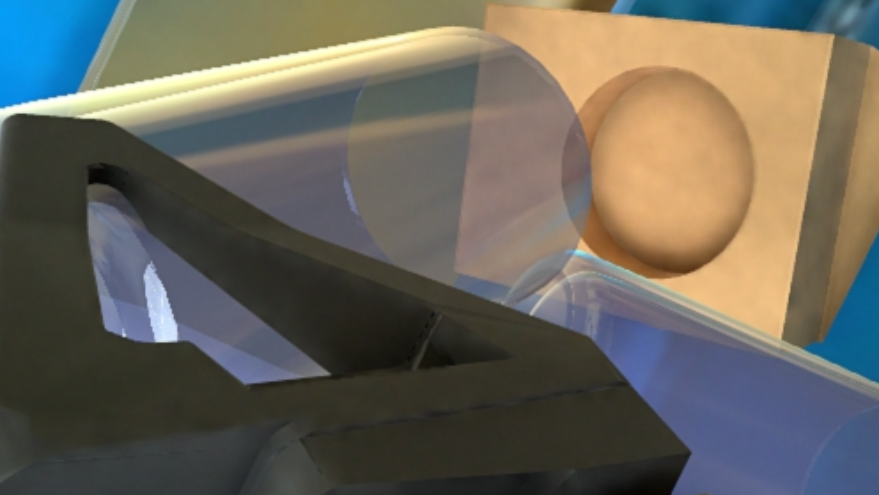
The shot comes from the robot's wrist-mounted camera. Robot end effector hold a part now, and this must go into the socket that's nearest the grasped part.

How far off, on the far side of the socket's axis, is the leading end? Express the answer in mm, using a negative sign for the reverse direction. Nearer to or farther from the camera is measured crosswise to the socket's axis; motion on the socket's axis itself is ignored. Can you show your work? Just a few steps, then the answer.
Leading end at [461, 170], socket at [652, 173]
Gap along the axis ≈ 130.0 mm
Pushed straight in, it lands at [686, 166]
Its miss has a component of 34.8 px toward the camera
Scale that way ≈ 2.63 px/mm
Offset = 34.8 / 2.63 = 13.2 mm
Answer: -13.2
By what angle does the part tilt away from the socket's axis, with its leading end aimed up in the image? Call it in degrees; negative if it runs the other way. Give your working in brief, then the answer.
Leading end at [461, 170]
50 mm back along its center line: [341, 217]
If it were straight, that would be at [314, 174]
The difference has a component of 43.8 px down in the image
At about 4.96 px/mm, that's 43.8 / 4.96 = 8.8 mm
Its back end leans asin(8.8 / 50) = 10° that way, so its leading end points up in the image
Answer: 10
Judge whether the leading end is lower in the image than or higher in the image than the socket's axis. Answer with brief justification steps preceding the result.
Leading end at [461, 170], socket at [652, 173]
Gap along the axis ≈ 130.0 mm
Pushed straight in, it lands at [686, 166]
Its miss has a component of 6.1 px up in the image
Scale that way ≈ 2.89 px/mm
Offset = 6.1 / 2.89 = 2.1 mm
Answer: Higher
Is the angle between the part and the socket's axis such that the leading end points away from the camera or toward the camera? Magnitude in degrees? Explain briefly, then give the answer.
Leading end at [461, 170]
50 mm back along its center line: [341, 217]
If it were straight, that would be at [314, 174]
The difference has a component of 21.7 px toward the camera
At about 3.63 px/mm, that's 21.7 / 3.63 = 6.0 mm
Its back end leans asin(6.0 / 50) = 7° that way, so its leading end points away from the camera
Answer: 7 deg away
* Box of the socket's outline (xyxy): [561, 65, 754, 278]
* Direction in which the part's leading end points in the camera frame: [0.45, -0.24, 0.86]
